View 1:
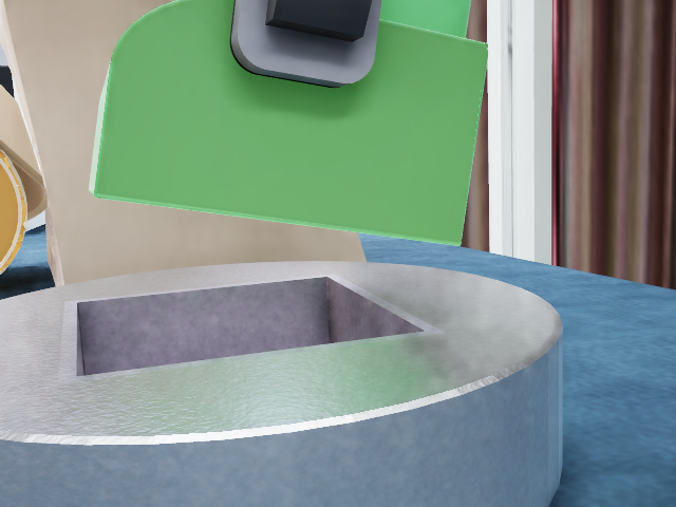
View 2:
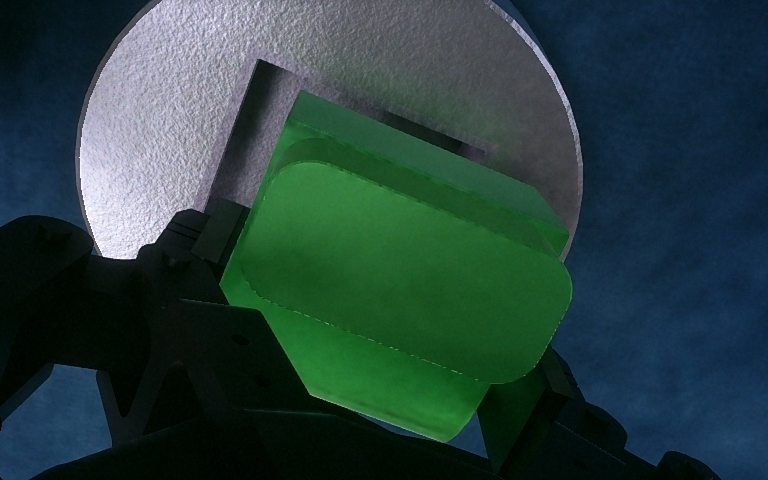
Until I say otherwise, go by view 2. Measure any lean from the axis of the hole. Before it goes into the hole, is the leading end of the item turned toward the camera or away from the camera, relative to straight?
away
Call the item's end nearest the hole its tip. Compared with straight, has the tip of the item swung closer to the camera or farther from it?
farther
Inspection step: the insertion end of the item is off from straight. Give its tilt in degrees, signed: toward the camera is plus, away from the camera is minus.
-12°
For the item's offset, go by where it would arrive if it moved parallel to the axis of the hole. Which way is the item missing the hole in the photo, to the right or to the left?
It's missing it to the right.
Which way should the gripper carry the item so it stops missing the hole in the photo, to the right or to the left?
It should carry it to the left.
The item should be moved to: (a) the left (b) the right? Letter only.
a
